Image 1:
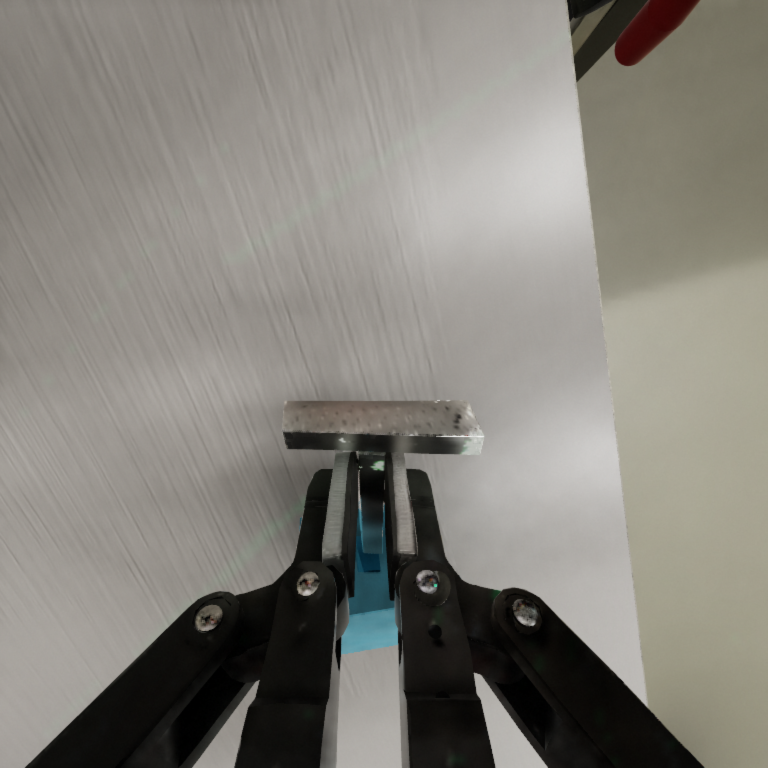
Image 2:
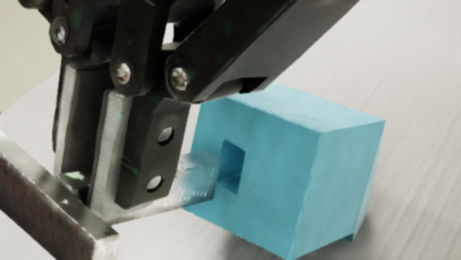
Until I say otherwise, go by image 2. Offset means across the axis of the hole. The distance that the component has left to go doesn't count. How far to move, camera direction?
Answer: 4 mm toward the camera.

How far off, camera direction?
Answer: 4 mm too far from the camera.

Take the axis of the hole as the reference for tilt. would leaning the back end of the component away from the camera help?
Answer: no

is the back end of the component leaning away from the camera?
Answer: yes

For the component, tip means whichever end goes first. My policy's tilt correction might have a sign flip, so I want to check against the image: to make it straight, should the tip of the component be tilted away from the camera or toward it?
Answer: The tip should be tilted away from the camera.

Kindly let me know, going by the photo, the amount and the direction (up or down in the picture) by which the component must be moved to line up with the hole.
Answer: Up, 1 mm

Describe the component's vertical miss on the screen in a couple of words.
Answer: Too far down

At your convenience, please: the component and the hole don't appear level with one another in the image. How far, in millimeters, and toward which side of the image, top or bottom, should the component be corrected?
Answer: Toward the top, 1 mm
